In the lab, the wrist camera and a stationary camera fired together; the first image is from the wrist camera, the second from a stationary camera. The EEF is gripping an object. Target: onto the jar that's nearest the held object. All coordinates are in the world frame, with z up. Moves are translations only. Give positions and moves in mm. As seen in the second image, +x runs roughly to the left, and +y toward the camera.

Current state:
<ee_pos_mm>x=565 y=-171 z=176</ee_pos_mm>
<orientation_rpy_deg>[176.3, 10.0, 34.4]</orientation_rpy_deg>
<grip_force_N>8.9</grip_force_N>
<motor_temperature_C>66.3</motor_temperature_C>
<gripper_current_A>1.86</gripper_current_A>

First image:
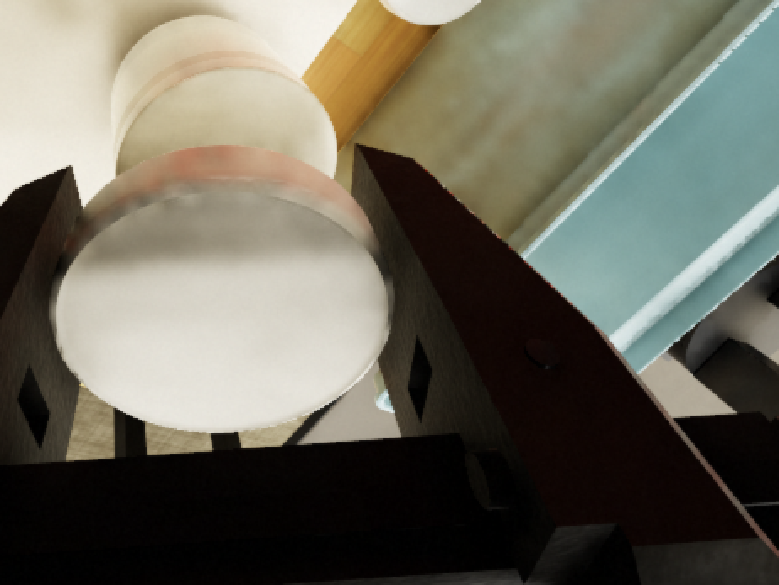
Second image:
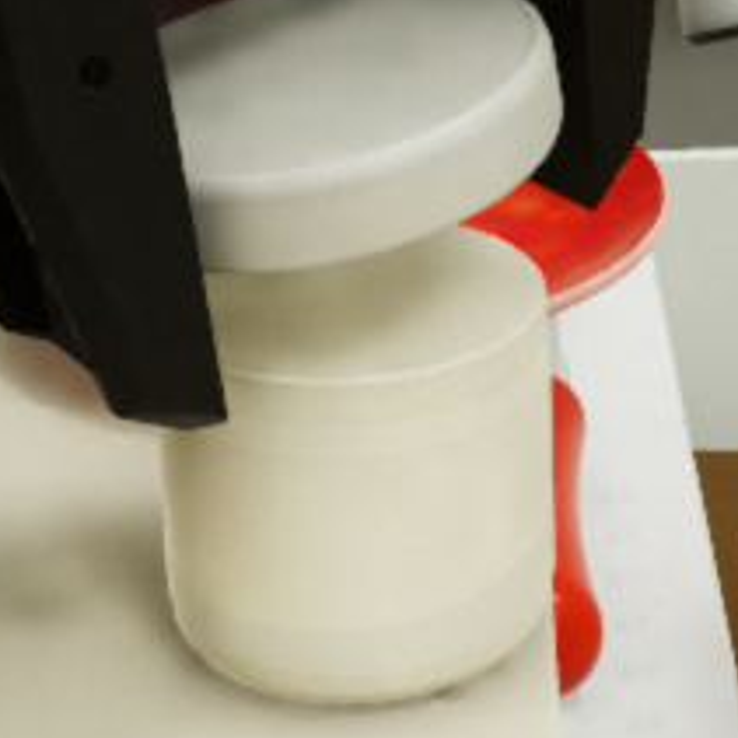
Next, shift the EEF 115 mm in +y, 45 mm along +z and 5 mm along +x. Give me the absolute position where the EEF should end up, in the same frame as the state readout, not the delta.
x=570 y=-56 z=221
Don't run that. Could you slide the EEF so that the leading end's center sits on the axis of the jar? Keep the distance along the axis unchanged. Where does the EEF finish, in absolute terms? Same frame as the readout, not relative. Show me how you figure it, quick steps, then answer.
Now at x=565 y=-171 z=176
Move by x=-2 y=-8 z=0
x: 565 - 2 = 563
y: -171 - 8 = -179
z: 176 + 0 = 176
So: x=563 y=-179 z=176
